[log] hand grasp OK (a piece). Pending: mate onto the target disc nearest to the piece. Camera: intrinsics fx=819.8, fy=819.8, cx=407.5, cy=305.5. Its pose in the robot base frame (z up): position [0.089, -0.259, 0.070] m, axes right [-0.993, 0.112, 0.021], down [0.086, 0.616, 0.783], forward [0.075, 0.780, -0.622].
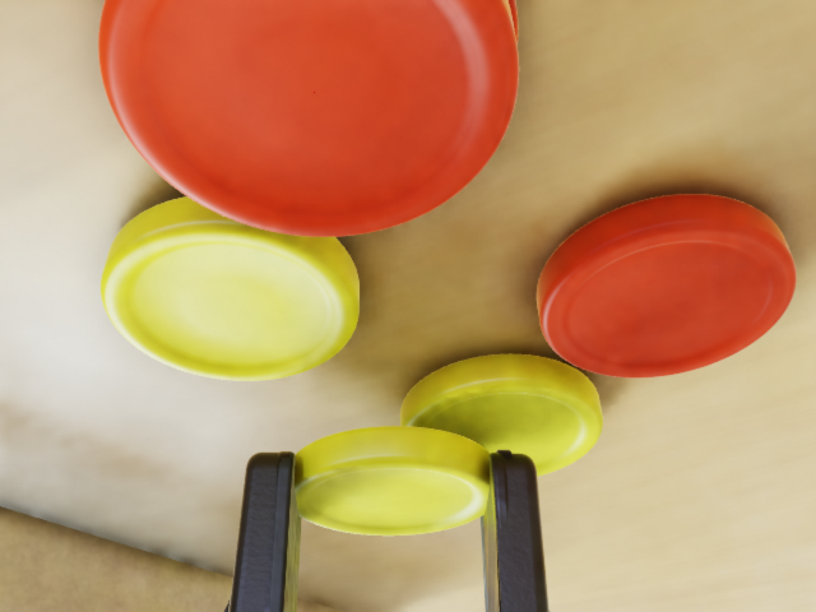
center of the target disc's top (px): (501, 439)
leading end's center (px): (392, 467)
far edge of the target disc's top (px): (499, 484)
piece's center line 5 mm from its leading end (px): (392, 499)
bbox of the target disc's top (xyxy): [400, 383, 604, 484]
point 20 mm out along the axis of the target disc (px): (514, 563)
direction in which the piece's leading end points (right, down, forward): [-0.02, -0.83, 0.55]
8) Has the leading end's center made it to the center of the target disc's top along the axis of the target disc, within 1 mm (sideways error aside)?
no
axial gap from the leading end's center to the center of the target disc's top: 4.7 mm
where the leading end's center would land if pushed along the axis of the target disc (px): (392, 441)
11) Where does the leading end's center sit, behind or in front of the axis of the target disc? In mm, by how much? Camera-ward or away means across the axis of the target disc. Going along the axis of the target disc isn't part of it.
1.1 mm in front
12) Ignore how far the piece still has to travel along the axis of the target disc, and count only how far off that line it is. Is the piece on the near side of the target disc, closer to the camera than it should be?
Yes
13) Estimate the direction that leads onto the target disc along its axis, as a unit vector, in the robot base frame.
[0.00, 0.00, -1.00]
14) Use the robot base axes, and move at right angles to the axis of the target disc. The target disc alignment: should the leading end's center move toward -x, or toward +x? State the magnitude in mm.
17.1 mm -x
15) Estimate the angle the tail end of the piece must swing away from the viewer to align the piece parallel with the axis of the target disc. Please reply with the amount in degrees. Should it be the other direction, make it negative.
-4.9
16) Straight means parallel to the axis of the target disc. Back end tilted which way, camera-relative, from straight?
Away from the camera.
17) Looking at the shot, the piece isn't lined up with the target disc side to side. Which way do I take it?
Right
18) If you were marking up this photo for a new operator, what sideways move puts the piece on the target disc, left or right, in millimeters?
Right, 17.2 mm
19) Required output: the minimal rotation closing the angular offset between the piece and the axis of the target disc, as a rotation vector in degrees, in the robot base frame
[5, -1, 0]
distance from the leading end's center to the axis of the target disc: 17.2 mm
